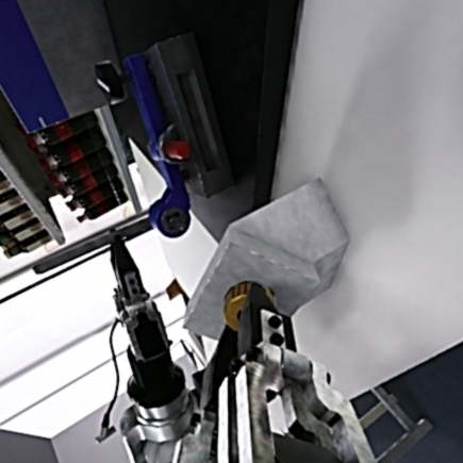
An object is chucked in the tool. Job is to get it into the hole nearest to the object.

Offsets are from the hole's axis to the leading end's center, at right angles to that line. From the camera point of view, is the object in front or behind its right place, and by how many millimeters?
In front, 13.9 mm
